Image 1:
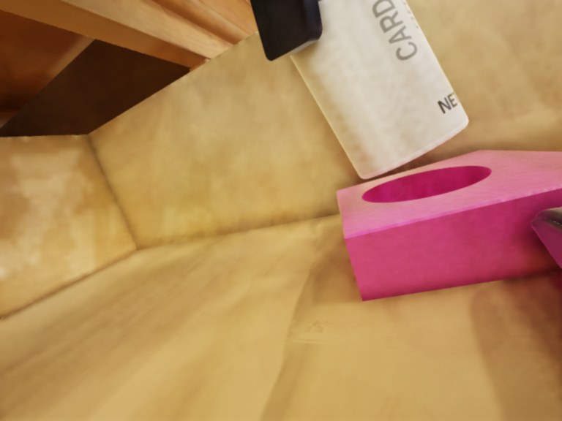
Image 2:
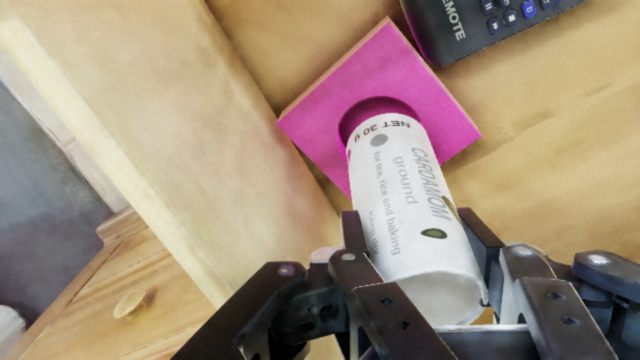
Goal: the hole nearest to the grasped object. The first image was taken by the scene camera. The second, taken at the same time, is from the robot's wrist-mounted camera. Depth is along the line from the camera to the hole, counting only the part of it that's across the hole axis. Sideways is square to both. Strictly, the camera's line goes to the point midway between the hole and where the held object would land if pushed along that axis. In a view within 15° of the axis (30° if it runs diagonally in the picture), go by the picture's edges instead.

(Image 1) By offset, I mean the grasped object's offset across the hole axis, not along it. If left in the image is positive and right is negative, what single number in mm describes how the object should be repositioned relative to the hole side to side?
-0.8 mm
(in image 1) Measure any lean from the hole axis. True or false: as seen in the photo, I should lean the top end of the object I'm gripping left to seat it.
False
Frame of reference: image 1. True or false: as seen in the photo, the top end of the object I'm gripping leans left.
True
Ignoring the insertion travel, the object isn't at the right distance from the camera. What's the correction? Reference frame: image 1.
Move it farther from the camera.
